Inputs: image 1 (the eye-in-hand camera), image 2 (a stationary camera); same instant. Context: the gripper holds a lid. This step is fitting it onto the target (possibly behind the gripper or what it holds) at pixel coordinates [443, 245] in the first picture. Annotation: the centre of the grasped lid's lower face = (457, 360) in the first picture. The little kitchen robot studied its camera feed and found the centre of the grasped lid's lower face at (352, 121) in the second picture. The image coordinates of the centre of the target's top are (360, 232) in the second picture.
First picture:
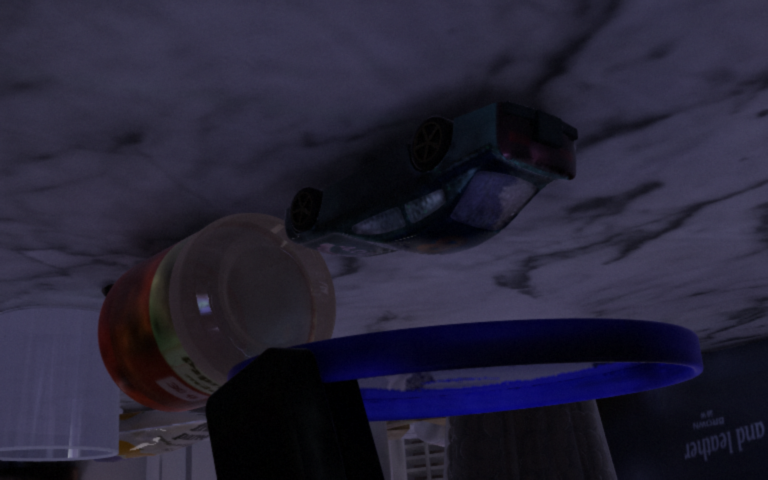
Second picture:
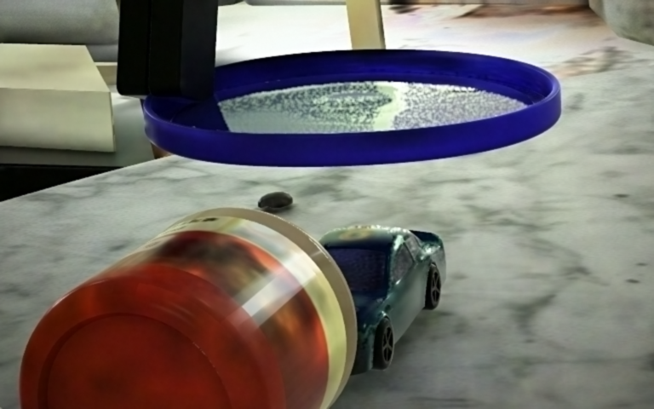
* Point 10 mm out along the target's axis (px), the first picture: (447, 292)
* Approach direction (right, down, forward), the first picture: [-0.06, -0.95, 0.32]
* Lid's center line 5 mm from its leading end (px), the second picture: (351, 97)
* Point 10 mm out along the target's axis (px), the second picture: (357, 186)
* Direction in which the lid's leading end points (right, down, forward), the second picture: [0.05, 0.96, 0.27]
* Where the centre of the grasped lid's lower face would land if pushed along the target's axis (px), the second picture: (359, 230)
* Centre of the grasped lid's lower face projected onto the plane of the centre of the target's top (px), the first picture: (446, 242)

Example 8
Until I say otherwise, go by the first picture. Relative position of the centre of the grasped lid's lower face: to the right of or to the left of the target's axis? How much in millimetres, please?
1 mm right

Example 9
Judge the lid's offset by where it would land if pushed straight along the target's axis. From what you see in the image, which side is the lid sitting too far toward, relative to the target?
The right

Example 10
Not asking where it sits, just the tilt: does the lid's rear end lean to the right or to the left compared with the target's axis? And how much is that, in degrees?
0°

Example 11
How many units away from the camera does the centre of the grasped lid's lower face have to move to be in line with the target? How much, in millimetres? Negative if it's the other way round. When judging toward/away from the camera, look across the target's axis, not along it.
2

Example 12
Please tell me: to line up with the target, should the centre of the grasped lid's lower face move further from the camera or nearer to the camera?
Further

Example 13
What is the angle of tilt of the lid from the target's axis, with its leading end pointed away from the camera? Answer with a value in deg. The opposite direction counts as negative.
-2

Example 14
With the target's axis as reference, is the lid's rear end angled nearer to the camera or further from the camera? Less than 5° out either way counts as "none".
none
